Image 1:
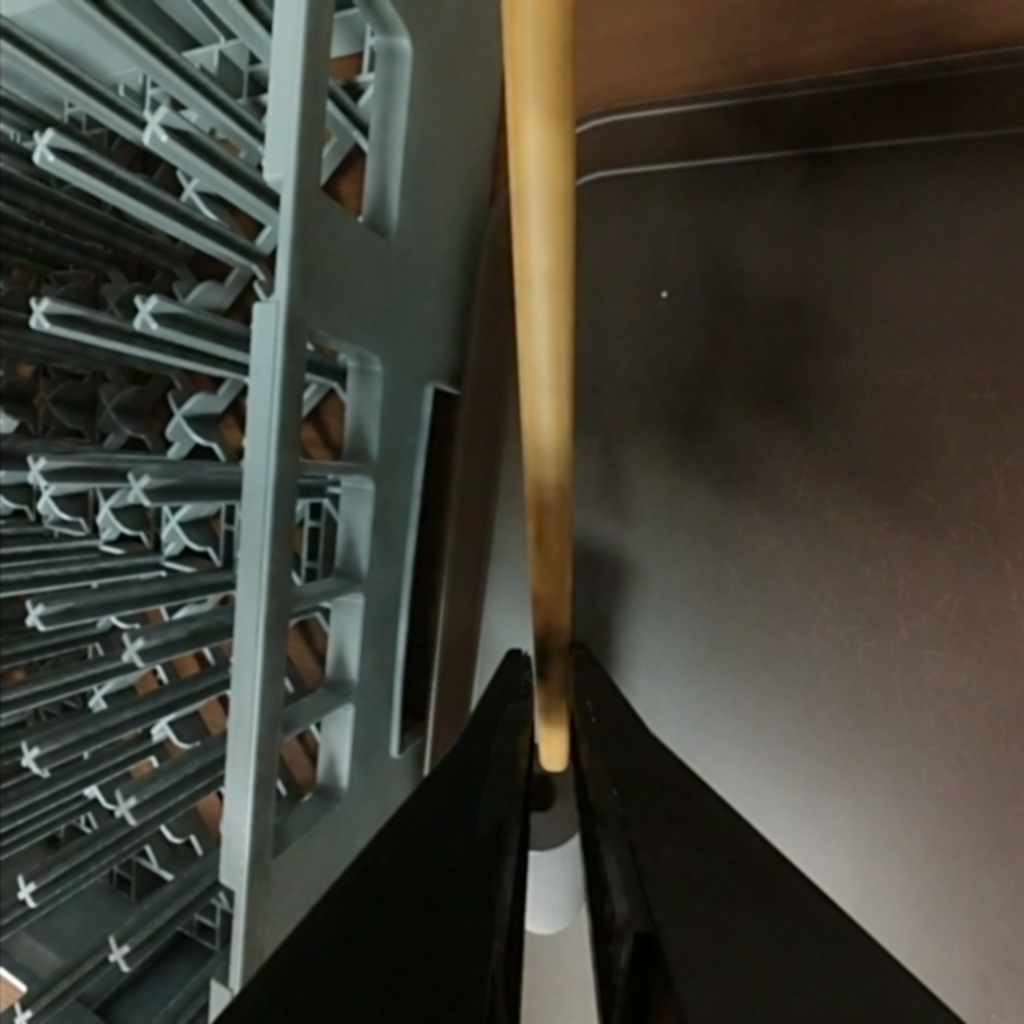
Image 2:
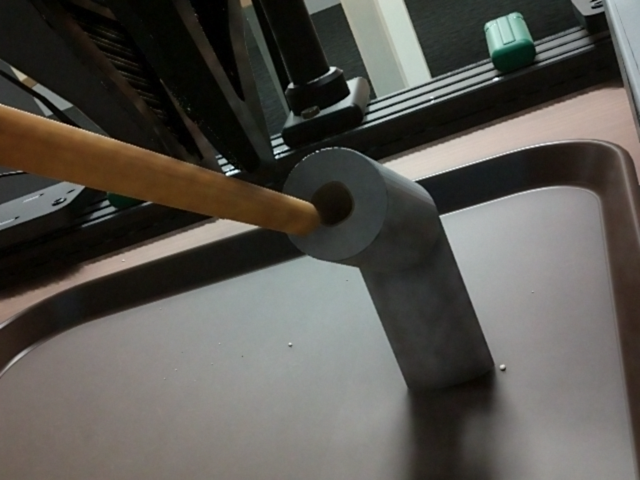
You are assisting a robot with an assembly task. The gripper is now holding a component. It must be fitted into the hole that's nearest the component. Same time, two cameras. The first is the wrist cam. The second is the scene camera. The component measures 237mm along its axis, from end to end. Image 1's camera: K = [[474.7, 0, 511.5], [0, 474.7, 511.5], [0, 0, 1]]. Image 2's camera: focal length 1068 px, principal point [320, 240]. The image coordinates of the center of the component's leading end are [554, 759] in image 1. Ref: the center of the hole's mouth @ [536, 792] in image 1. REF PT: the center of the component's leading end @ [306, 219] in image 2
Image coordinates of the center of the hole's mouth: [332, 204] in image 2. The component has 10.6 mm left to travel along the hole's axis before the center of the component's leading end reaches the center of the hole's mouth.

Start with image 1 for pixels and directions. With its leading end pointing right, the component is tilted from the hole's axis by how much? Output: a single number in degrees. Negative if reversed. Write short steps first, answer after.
Leading end at [554, 759]
50 mm back along its center line: [551, 612]
If it were straight, that would be at [549, 612]
The difference has a component of 2.1 px right
At about 5.2 px/mm, that's 2.1 / 5.2 = 0.4 mm
Its back end leans asin(0.4 / 50) = 0° that way
=> 0
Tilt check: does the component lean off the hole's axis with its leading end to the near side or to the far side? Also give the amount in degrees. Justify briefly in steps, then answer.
Leading end at [554, 759]
50 mm back along its center line: [551, 612]
If it were straight, that would be at [549, 612]
The difference has a component of 0.0 px to the far side
At about 3.73 px/mm, that's 0.0 / 3.73 = 0.0 mm
Its back end leans asin(0.0 / 50) = 0° that way
=> 0 degrees
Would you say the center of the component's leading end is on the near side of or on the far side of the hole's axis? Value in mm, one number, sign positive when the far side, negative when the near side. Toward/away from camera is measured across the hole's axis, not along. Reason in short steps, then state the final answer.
Image 1: leading end at [554, 759], hole at [536, 792]
Image 2: leading end at [306, 219], hole at [332, 204]
Let g be the gap along the axis, d the offset away from image 1's camera, and s the offset to the right in image 1
s ≈ 4.9 mm
In image 1 it looks 6.8 mm out along the axis: 0.45 g + 0.89 d - 0.03 s = 6.8
In image 2 it looks 4.4 mm out along the axis: 0.35 g - 0.77 d + 0.53 s = 4.4
Solving: g = 10.6 mm, d = 2.5 mm
=> 2.5
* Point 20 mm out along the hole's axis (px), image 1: [533, 747]
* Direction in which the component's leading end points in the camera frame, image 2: [0.34, 0.08, 0.94]
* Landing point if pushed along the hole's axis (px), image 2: [322, 224]
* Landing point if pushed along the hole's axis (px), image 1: [555, 781]
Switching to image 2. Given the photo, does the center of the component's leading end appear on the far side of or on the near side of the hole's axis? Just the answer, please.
Far side
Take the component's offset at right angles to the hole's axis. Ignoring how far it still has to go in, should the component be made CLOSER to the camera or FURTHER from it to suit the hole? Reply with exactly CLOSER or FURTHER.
CLOSER
